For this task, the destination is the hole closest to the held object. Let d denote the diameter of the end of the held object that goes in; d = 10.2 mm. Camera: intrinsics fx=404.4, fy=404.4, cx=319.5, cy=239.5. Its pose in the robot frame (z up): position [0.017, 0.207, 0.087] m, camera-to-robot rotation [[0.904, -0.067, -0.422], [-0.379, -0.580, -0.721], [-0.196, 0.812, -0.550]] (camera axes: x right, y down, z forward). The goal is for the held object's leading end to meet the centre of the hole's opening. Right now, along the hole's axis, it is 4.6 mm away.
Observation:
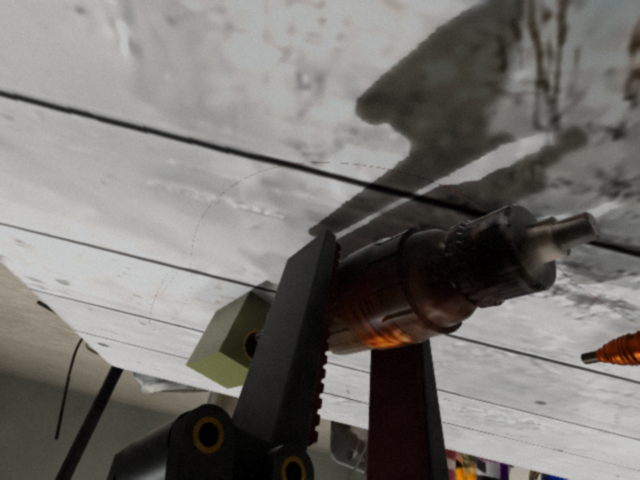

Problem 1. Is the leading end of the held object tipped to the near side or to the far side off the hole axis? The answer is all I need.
Near side
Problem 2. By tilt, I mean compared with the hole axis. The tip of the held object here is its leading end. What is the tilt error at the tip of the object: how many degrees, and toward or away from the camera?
3° toward the camera
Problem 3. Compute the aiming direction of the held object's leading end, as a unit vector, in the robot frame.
[-0.88, -0.47, 0.01]
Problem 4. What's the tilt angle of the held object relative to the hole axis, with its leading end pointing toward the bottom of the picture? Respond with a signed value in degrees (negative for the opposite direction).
-2
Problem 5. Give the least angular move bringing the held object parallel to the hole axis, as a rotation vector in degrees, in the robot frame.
[0, -1, 3]
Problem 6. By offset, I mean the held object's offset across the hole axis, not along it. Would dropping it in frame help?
Yes
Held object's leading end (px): (259, 337)
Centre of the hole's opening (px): (258, 346)
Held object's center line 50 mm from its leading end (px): (322, 315)
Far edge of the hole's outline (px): (269, 341)
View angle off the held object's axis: 32°
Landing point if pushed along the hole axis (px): (255, 338)
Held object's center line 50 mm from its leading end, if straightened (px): (316, 314)
